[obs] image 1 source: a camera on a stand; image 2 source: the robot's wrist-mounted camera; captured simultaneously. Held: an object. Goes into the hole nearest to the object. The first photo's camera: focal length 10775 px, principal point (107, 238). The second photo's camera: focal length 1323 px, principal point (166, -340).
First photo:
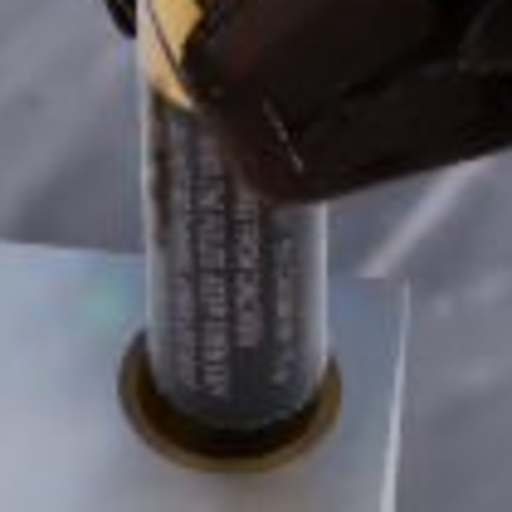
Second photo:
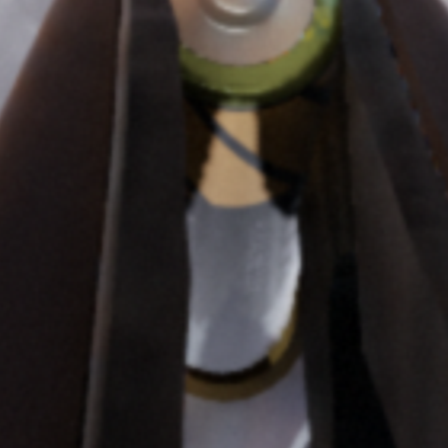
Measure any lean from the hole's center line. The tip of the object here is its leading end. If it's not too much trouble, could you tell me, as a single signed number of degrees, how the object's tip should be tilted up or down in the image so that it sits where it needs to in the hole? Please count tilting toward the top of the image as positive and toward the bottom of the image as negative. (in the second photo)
+3.8°

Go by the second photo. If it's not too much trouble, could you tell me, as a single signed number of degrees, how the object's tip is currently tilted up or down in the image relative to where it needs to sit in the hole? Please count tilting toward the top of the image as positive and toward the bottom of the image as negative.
-3.8°
